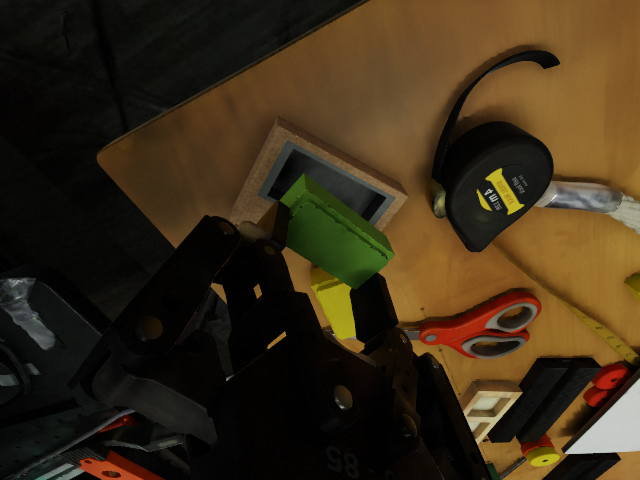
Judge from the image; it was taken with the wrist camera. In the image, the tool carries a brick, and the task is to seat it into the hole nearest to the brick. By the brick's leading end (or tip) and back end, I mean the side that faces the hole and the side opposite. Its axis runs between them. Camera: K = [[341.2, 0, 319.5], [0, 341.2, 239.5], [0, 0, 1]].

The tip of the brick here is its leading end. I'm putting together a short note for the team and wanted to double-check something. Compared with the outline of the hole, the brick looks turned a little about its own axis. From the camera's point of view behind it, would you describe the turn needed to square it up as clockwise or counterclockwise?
Counterclockwise
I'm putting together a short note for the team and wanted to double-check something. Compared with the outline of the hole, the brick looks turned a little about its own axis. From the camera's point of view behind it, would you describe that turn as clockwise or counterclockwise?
Clockwise
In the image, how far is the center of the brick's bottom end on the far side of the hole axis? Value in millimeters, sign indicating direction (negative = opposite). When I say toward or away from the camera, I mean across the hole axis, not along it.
6.7
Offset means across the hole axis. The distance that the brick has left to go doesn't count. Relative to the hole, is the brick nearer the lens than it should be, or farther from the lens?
Farther
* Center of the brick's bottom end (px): [329, 225]
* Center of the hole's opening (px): [327, 196]
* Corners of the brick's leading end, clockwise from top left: [303, 172], [386, 236], [350, 269], [266, 214]
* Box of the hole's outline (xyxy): [266, 148, 386, 237]
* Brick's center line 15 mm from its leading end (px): [331, 240]
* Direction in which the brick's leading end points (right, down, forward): [-0.08, -0.55, 0.83]
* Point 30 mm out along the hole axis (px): [332, 222]
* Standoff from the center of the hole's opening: 22.3 mm
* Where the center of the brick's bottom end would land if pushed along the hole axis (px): [325, 206]
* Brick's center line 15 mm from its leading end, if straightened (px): [331, 240]
